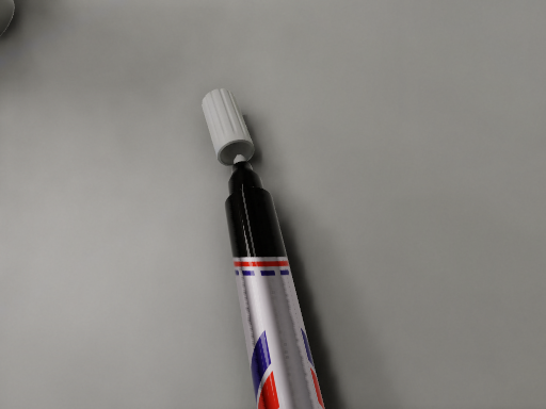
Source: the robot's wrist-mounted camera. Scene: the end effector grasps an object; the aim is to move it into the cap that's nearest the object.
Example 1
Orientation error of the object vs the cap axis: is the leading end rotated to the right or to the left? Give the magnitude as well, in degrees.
Right, 5°
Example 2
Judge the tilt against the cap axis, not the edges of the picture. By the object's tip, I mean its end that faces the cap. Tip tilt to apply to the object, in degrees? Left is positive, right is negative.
+5°
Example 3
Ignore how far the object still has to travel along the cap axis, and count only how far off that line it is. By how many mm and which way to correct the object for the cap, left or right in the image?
0.7 mm left
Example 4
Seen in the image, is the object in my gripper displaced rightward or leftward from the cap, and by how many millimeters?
Rightward, 0.7 mm
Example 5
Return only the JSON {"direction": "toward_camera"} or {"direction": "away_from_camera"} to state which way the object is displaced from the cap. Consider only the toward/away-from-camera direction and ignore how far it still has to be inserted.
{"direction": "toward_camera"}
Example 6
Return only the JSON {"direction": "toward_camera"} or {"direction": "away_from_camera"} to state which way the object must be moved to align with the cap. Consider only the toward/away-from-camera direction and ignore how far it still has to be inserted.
{"direction": "away_from_camera"}
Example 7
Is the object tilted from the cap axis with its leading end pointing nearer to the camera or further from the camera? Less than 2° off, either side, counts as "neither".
Further
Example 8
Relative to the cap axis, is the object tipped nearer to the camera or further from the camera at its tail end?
Nearer
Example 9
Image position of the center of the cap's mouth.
(236, 153)
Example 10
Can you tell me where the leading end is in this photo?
(238, 155)
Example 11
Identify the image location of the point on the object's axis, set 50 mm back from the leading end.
(265, 283)
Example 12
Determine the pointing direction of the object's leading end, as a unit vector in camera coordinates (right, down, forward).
[-0.19, -0.76, 0.62]
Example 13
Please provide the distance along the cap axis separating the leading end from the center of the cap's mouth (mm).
3.4 mm
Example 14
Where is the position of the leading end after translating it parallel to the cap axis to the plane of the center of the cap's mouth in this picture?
(236, 148)
